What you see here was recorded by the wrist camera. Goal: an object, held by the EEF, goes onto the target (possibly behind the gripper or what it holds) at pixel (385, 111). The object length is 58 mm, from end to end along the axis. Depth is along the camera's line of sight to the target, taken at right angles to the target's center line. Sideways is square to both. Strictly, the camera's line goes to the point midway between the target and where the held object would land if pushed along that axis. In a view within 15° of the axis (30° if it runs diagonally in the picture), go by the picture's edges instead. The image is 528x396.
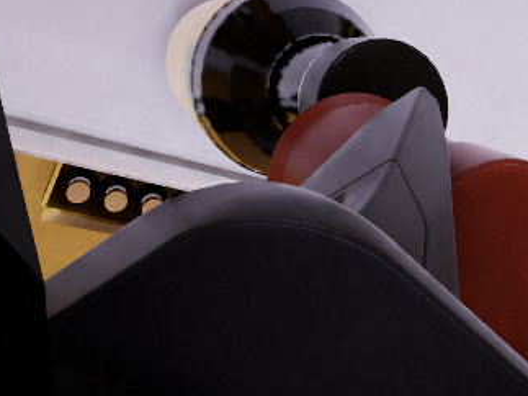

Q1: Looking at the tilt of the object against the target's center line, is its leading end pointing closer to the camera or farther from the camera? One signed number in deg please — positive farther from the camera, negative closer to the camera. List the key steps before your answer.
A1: Leading end at [354, 182]
50 mm back along its center line: [478, 261]
If it were straight, that would be at [461, 255]
The difference has a component of 18.0 px farther from the camera
At about 5.65 px/mm, that's 18.0 / 5.65 = 3.2 mm
Its rear end leans asin(3.2 / 50) = 4° that way, so its leading end points closer to the camera
=> -4

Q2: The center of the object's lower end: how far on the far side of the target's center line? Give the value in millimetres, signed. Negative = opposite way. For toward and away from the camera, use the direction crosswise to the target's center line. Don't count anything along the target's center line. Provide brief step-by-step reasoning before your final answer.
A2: Leading end at [354, 182], target at [385, 111]
Gap along the axis ≈ 8.2 mm
Pushed straight on, it lands at [343, 174]
Its miss has a component of 8.9 px closer to the camera
Scale that way ≈ 4.11 px/mm
Offset = 8.9 / 4.11 = 2.2 mm
=> -2.2
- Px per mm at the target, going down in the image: 4.4
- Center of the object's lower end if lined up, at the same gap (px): [398, 116]
